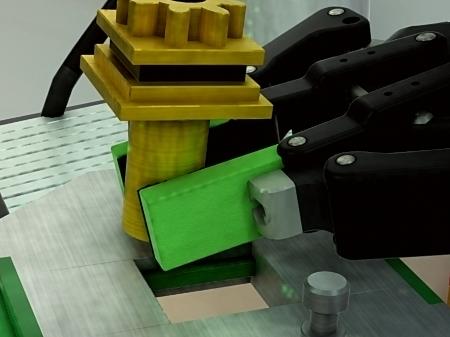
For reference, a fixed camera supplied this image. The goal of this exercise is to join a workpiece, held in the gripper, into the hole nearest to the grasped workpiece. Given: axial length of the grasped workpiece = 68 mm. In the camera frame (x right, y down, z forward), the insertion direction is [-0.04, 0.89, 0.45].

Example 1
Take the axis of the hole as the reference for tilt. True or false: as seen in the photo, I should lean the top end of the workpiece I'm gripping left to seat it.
True

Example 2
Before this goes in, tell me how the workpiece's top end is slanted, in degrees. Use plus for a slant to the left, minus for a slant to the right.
-5°

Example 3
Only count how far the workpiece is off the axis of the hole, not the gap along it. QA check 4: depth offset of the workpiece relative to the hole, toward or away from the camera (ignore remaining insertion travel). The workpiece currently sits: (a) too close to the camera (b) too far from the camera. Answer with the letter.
b

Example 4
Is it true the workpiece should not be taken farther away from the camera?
Yes

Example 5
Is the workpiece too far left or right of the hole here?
left

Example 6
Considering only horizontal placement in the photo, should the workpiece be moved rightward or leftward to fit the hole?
It should be moved rightward.

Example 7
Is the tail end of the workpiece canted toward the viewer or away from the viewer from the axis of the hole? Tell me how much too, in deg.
1° away

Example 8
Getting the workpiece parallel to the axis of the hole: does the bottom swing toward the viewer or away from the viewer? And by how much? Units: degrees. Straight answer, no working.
1° away
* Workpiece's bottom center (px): (159, 227)
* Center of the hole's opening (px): (214, 280)
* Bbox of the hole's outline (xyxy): [133, 242, 300, 323]
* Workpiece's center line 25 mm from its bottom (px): (167, 147)
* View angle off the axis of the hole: 61°
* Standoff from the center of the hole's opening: 6.4 mm
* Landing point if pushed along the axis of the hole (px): (159, 246)
